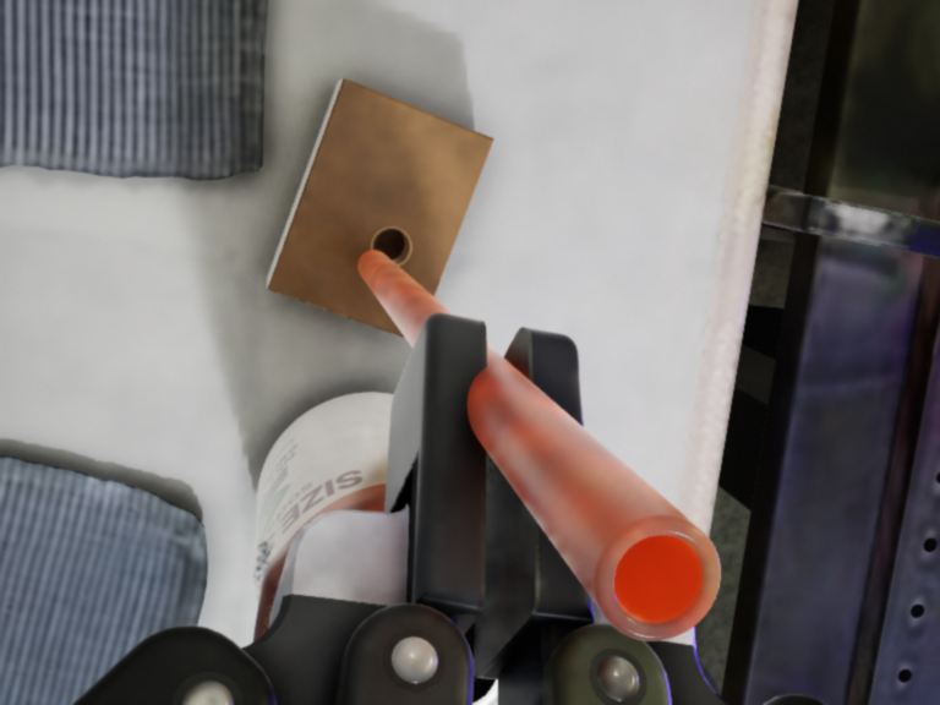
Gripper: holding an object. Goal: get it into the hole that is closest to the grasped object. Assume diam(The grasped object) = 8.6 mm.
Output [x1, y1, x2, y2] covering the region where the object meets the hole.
[310, 180, 440, 310]
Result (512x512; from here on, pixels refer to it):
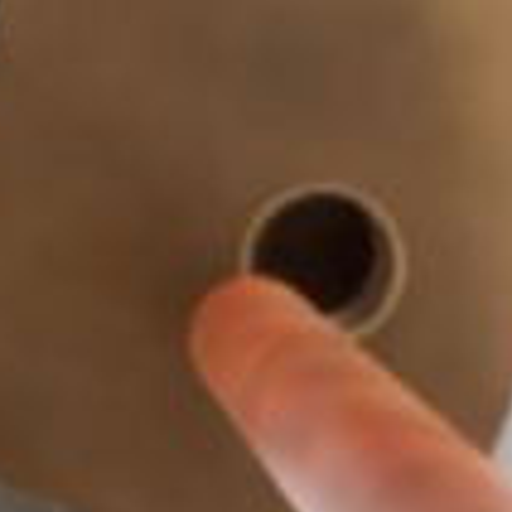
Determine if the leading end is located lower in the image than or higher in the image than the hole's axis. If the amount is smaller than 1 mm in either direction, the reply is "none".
Lower
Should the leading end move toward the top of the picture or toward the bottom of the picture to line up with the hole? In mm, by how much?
4.0 mm up
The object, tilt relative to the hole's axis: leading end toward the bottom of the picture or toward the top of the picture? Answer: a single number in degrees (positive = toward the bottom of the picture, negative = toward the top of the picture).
1
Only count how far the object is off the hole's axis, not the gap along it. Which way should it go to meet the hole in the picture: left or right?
Right
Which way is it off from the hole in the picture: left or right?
Left
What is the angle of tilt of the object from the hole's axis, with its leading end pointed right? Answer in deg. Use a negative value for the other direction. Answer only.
1
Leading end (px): (253, 339)
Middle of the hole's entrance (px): (322, 265)
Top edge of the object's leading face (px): (252, 275)
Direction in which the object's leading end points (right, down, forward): [-0.17, -0.17, 0.97]
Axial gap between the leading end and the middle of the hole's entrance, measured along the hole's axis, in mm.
Can't tell exactly from nearly end-on: about 0 to 30 mm. A side view would settle it.
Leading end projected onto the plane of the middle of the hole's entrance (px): (241, 325)
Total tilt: 2°
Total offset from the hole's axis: 7.0 mm
